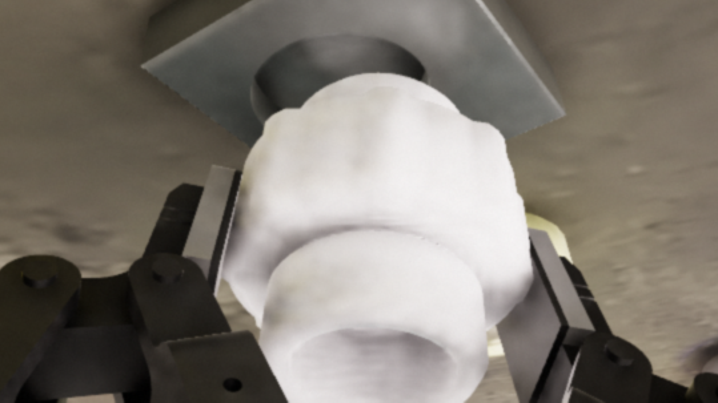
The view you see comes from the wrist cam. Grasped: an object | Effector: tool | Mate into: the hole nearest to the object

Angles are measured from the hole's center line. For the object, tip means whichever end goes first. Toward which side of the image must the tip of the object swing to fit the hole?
Left
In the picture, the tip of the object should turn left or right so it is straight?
left
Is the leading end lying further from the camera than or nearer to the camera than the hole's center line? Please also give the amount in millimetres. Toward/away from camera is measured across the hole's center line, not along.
Further, 5.2 mm
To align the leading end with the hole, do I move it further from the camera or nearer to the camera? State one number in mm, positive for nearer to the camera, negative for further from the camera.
5.2
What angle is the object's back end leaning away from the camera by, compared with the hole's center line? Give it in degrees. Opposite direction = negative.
-8
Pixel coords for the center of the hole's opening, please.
[341, 97]
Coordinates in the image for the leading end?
[379, 134]
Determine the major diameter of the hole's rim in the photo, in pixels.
180 px
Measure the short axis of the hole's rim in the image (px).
120 px
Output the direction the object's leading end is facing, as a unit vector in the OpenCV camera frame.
[0.04, -0.67, 0.74]
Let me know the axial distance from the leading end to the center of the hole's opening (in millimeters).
8.3 mm
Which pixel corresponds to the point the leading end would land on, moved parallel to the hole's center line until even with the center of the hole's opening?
[377, 109]
